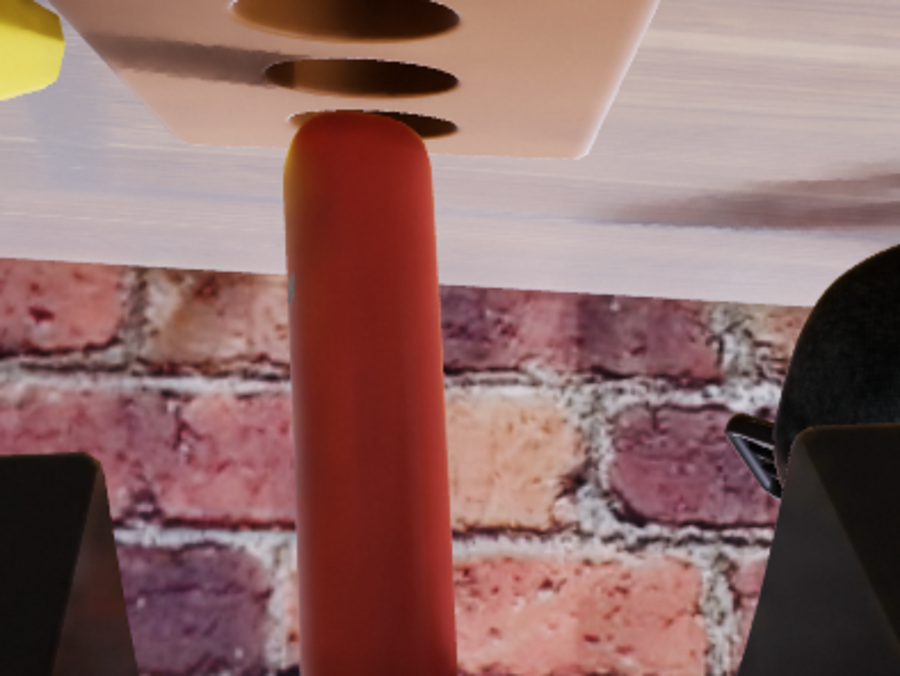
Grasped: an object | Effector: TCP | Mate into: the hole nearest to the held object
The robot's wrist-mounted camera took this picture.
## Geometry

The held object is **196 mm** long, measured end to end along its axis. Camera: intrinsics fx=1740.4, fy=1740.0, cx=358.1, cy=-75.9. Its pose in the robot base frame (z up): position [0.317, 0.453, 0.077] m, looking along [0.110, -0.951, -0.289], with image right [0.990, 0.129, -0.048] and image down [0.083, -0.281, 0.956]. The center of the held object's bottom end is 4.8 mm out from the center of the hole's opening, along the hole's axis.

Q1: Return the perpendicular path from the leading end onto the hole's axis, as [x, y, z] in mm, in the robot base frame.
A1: [0.4, 0.1, 0.0]

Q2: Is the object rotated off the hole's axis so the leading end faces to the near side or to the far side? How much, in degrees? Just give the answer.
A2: 16° to the far side

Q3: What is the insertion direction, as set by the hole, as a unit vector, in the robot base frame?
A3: [0.00, 0.00, -1.00]

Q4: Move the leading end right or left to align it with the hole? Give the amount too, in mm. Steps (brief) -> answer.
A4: Leading end at (354, 123), hole at (360, 78)
Gap along the axis ≈ 4.8 mm
Pushed straight in, it lands at (357, 78)
Its miss has a component of 3.8 px left
Scale that way ≈ 9.65 px/mm
Offset = 3.8 / 9.65 = 0.4 mm
So: 0.4 mm right

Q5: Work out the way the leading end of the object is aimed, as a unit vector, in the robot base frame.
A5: [0.02, -0.27, -0.96]

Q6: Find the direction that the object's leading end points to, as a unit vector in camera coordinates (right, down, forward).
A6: [0.03, -0.84, 0.54]
